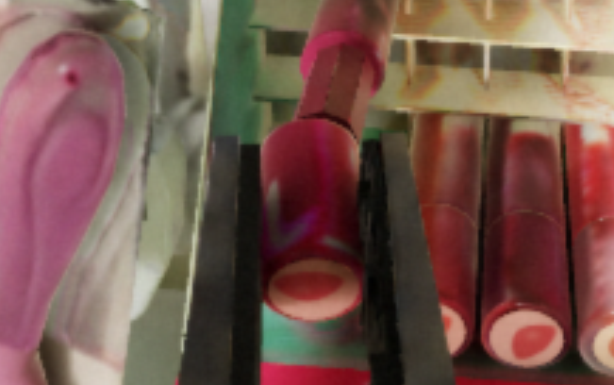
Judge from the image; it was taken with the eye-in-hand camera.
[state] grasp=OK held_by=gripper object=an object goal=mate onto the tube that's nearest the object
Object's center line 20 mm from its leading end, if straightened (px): (290, 223)
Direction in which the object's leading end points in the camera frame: [-0.06, -0.64, 0.76]
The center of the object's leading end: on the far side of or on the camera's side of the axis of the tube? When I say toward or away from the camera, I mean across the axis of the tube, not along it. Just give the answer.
Camera's side
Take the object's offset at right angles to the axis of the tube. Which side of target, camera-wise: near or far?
Near.
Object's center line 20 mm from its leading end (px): (312, 240)
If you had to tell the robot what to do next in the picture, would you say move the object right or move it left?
I'd say move it right.
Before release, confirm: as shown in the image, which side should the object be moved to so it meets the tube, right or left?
Right
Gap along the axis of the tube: 6.9 mm
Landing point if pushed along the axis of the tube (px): (315, 132)
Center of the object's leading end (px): (309, 154)
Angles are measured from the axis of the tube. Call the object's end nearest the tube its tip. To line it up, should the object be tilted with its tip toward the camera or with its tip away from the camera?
Tilt it 8° with its tip away from the camera.
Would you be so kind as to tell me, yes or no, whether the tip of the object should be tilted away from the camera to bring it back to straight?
Yes
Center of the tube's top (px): (322, 142)
